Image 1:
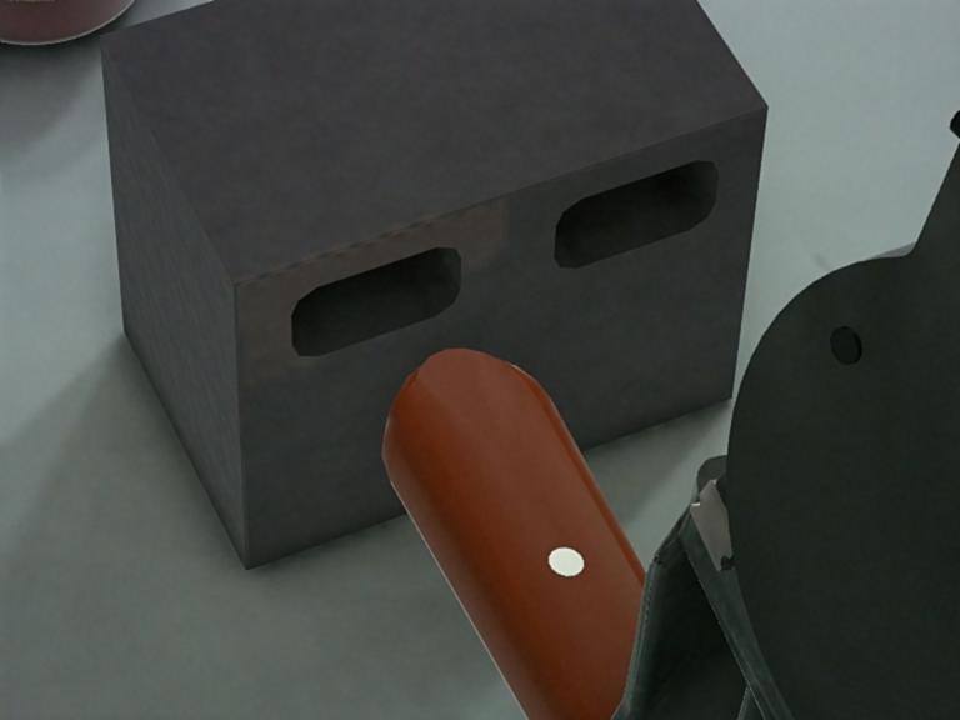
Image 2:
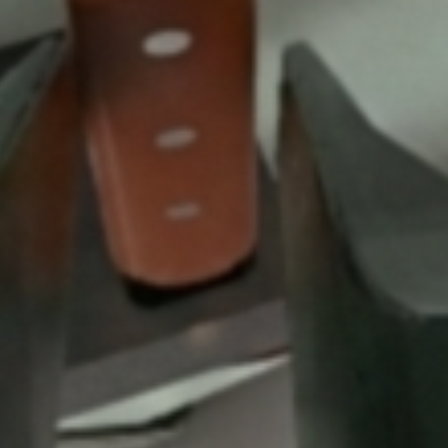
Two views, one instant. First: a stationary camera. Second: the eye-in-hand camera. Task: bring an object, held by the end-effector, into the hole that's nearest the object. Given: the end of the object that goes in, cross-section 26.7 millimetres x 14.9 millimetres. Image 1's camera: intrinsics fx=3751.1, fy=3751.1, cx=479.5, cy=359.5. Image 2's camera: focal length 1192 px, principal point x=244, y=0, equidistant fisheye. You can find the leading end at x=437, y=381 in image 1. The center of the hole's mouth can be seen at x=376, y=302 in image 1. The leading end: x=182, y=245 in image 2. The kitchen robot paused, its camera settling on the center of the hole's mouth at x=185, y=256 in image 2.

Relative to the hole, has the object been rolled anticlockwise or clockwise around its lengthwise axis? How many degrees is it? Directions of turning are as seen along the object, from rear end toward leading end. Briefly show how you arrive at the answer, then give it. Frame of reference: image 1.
Across its leading end, its midline runs from x=402, y=389 to x=473, y=373
Matched to the hole, that would run from x=401, y=393 to x=473, y=369
So it's rolled about 9° clockwise
So: clockwise, 9°

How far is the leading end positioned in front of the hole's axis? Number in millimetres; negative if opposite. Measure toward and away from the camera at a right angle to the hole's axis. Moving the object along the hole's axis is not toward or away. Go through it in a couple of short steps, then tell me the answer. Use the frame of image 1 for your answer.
Image 1: leading end at x=437, y=381, hole at x=376, y=302
Image 2: leading end at x=182, y=245, hole at x=185, y=256
Let g be the gap along the axis, d the offset away from image 1's camera, and s the offset to the right in image 1
s ≈ 2.2 mm
In image 1 it looks 15.1 mm out along the axis: 0.81 g + 0.58 d = 15.1
In image 2 it looks 2.1 mm out along the axis: 0.27 g + 0.82 d - 0.51 s = 2.1
Solving: g = 20.7 mm, d = -2.9 mm
So: 2.9

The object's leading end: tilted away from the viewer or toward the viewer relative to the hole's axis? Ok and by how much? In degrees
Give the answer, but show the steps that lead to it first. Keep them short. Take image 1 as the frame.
If it were straight, the object would be seen about 56° from end-on
It's seen about 57° from end-on
Its rear end leans 57 - 56 = 1° away from the viewer, so its leading end points toward the viewer
So: toward, 1°

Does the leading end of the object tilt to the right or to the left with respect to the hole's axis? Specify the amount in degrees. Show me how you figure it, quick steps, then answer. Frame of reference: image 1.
Leading end at x=437, y=381
50 mm back along its center line: x=577, y=631
If it were straight, that would be at x=578, y=628
The difference has a component of 2.2 px to the left
At about 6.86 px/mm, that's 2.2 / 6.86 = 0.3 mm
Its rear end leans asin(0.3 / 50) = 0° that way
So: 0°

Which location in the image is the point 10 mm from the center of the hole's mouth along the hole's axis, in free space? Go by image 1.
x=402, y=348

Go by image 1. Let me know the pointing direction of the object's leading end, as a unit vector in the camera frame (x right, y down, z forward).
[-0.41, -0.73, 0.55]

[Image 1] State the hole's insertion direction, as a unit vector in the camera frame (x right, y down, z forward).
[-0.42, -0.72, 0.56]

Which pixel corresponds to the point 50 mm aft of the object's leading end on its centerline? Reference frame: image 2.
x=173, y=150

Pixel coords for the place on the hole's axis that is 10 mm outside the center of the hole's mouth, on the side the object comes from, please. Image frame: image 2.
x=184, y=242

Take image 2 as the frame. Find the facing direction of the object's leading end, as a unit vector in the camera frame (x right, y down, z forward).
[-0.02, 0.48, 0.88]

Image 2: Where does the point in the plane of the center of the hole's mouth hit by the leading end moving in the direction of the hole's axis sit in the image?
x=185, y=273

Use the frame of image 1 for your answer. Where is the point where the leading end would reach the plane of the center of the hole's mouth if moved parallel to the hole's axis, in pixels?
x=383, y=286

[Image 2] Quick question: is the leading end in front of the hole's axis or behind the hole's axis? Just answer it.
in front

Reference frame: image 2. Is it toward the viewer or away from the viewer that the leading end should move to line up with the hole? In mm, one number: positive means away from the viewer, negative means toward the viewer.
3.6

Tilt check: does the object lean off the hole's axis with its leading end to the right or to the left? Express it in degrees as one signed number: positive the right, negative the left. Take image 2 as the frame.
0

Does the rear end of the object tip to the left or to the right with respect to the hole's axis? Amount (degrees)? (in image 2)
0°
